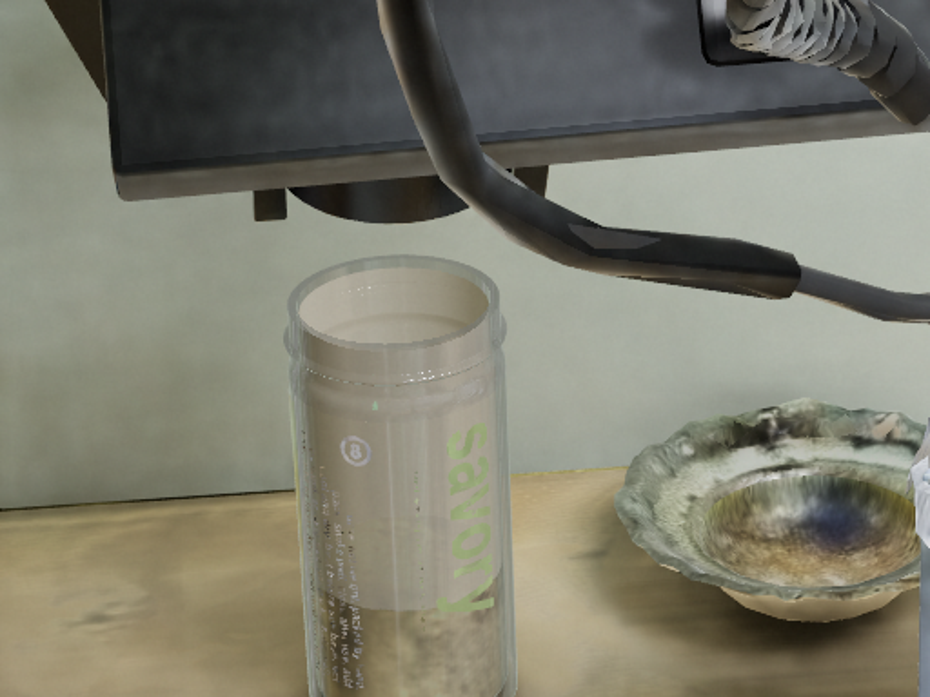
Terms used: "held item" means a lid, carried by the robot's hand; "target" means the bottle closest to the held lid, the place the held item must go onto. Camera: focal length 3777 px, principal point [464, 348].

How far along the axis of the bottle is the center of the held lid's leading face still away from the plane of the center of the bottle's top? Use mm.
34.0 mm
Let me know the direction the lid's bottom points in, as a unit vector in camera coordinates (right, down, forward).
[0.03, 0.80, 0.60]
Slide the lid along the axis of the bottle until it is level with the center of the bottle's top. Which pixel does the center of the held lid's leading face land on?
[403, 300]
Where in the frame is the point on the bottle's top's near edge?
[395, 348]
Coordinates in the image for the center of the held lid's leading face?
[396, 155]
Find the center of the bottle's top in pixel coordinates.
[393, 300]
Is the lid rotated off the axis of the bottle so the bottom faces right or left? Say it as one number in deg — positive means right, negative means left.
0
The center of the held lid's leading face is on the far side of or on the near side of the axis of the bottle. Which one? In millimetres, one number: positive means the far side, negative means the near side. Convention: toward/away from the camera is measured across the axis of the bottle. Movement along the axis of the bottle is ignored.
-0.5
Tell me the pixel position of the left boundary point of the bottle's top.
[285, 305]
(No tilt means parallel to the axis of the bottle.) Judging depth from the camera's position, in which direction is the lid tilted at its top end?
Toward the camera's position
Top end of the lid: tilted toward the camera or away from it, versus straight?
Toward
